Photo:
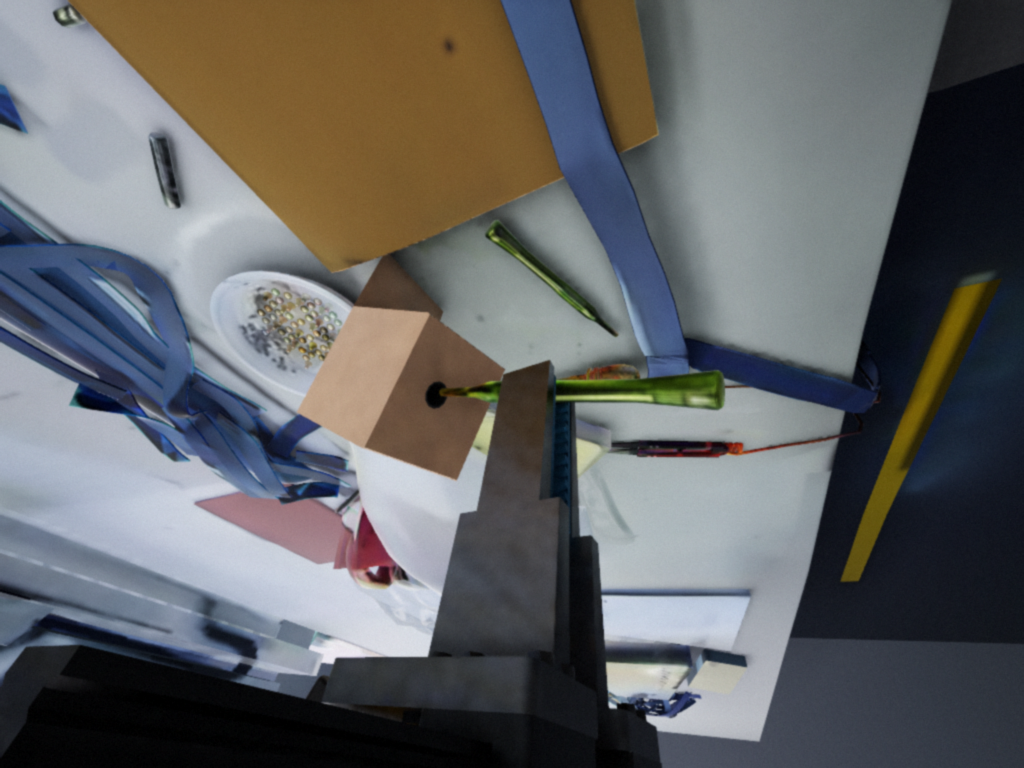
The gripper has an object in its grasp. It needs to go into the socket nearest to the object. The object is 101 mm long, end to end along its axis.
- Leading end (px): (442, 392)
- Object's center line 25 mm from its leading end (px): (491, 391)
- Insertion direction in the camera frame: [-0.73, -0.17, 0.66]
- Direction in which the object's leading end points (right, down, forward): [-0.81, 0.02, 0.58]
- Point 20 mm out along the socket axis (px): (469, 404)
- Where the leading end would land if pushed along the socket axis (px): (438, 391)
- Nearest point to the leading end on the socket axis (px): (440, 396)
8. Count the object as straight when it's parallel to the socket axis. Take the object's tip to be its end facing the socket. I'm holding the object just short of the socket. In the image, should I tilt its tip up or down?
Up
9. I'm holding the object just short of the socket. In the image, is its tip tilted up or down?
Down
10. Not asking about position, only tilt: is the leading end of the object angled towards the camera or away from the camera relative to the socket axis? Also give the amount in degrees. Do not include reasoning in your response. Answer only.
4° towards
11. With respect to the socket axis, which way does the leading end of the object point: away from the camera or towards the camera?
Towards
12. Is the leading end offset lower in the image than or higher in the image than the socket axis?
Higher
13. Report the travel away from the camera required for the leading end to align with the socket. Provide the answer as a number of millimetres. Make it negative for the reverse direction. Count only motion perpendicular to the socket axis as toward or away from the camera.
-0.1
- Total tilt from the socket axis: 13°
